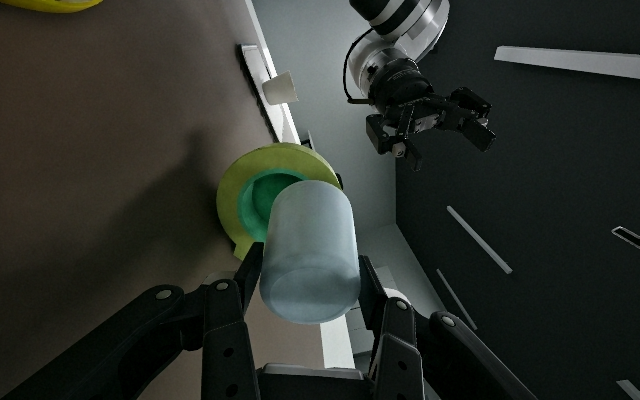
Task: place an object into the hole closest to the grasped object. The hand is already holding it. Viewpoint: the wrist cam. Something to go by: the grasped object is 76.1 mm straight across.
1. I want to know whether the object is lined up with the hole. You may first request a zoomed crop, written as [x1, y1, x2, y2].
[200, 140, 410, 350]
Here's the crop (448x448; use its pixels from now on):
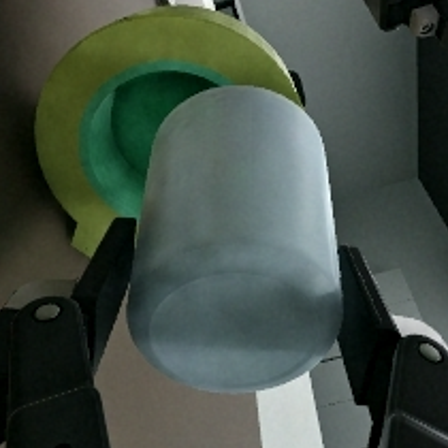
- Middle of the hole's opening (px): (174, 153)
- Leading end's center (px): (238, 166)
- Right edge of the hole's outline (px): (257, 168)
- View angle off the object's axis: 32 deg
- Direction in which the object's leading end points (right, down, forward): [-0.03, -0.44, 0.90]
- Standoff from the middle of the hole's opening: 15 mm
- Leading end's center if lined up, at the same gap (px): (169, 168)
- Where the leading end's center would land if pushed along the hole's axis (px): (238, 151)
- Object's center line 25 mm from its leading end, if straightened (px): (237, 195)
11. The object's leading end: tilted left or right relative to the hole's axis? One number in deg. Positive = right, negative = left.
-1
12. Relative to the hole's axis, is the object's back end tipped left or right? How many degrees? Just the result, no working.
1 deg right
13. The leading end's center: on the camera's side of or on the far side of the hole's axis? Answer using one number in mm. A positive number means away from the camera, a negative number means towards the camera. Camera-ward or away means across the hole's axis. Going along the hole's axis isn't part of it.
-7
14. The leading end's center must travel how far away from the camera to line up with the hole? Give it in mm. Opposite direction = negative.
7
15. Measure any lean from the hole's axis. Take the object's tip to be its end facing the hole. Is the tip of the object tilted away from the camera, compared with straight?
No
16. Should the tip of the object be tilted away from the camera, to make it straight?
Yes
